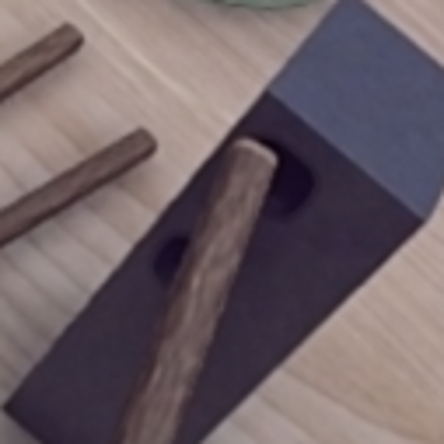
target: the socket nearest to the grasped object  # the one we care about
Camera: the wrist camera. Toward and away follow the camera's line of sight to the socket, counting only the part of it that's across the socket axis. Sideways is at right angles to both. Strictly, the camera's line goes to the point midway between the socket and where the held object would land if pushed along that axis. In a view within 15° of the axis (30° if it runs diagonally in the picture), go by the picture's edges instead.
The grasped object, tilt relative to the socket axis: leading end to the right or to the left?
left

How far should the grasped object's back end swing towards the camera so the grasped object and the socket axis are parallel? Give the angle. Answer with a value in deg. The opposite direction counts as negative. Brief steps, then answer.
Leading end at [251, 157]
30 mm back along its center line: [189, 314]
If it were straight, that would be at [162, 273]
The difference has a component of 21.3 px further from the camera
At about 5.53 px/mm, that's 21.3 / 5.53 = 3.9 mm
Its back end leans asin(3.9 / 30) = 7° that way, so its leading end points nearer to the camera
So: 7

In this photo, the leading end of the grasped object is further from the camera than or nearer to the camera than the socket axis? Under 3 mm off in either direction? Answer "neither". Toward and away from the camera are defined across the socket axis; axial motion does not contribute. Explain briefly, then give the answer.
Leading end at [251, 157], socket at [273, 177]
Gap along the axis ≈ 5.8 mm
Pushed straight in, it lands at [265, 138]
Its miss has a component of 27.2 px nearer to the camera
Scale that way ≈ 5.09 px/mm
Offset = 27.2 / 5.09 = 5.3 mm
So: nearer
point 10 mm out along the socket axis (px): [248, 212]
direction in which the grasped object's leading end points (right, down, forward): [0.24, -0.57, 0.79]
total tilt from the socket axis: 14 degrees
